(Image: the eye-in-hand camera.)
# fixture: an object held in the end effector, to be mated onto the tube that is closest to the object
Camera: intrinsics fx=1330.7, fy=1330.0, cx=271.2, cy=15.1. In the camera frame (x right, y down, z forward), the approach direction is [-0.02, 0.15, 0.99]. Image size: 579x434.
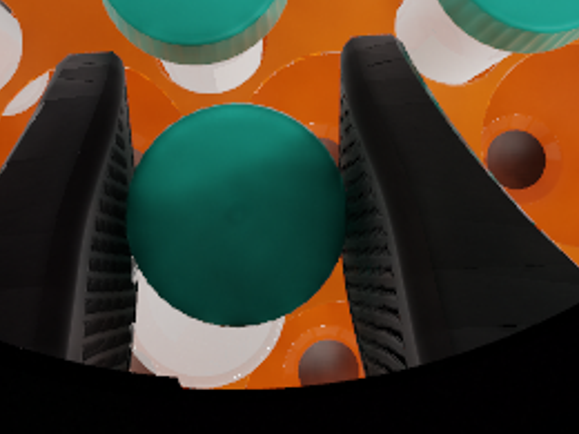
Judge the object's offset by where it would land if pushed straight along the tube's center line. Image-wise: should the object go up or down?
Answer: Down

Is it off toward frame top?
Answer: Yes

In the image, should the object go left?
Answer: Yes

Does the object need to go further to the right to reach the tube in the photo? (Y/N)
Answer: N

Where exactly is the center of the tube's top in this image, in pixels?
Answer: (202, 301)

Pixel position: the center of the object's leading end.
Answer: (238, 213)

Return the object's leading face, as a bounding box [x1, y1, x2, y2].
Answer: [128, 104, 347, 325]

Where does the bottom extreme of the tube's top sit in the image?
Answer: (201, 388)

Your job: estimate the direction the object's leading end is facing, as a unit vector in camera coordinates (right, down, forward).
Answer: [-0.01, 0.14, 0.99]

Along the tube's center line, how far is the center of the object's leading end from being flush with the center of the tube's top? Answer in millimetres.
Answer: Can't tell exactly from nearly end-on: probably 0 to 7 mm. A look from the side would help.

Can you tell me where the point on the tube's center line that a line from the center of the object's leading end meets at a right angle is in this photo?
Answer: (201, 303)

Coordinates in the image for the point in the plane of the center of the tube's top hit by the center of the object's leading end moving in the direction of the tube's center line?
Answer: (238, 213)
